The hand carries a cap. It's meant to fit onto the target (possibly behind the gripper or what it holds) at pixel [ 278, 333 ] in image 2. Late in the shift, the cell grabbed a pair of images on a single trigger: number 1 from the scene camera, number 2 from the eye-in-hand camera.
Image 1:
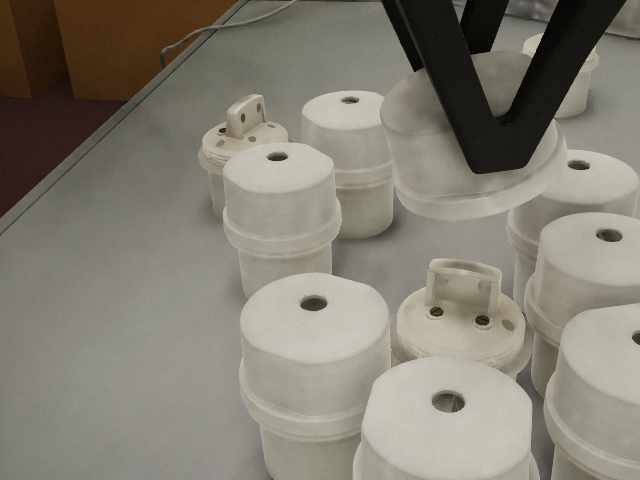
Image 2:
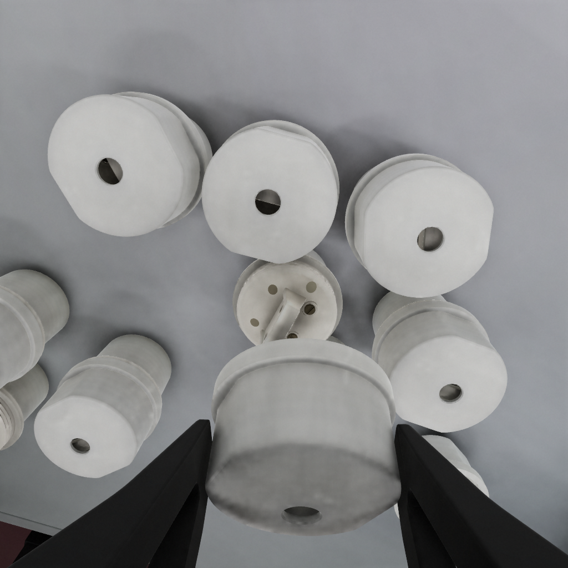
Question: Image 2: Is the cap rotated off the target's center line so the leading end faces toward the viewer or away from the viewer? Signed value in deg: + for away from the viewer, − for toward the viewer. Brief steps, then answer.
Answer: If it were straight, the cap would be seen about 37° from end-on
It's seen about 54° from end-on
Its tail end leans 54 - 37 = 17° away from the viewer, so its leading end points toward the viewer
Final answer: -17
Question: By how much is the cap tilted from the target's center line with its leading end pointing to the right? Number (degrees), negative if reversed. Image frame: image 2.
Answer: -1
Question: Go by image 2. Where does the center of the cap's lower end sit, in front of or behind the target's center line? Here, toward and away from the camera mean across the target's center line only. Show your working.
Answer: Image 2: leading end at (302, 399), target at (278, 333)
Image 1: leading end at (479, 169), target at (464, 264)
Let g be the gap along the axis, d the offset away from image 2's camera, and s the offset to the right in image 2
s ≈ 9.3 mm
In image 2 it looks 17.8 mm out along the axis: 0.48 g + 0.88 d - 0.06 s = 17.8
In image 1 it looks 28.1 mm out along the axis: 0.84 g - 0.13 d - 0.53 s = 28.1
Solving: g = 39.2 mm, d = -0.5 mm
Final answer: in front
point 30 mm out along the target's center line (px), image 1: (469, 183)
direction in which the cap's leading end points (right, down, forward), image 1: [0.32, 0.79, 0.53]
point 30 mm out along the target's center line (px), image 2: (272, 379)
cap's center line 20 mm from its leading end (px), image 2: (301, 467)
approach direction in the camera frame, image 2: [0.05, -0.36, 0.93]
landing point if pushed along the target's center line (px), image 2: (303, 333)
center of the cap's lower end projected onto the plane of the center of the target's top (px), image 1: (472, 280)
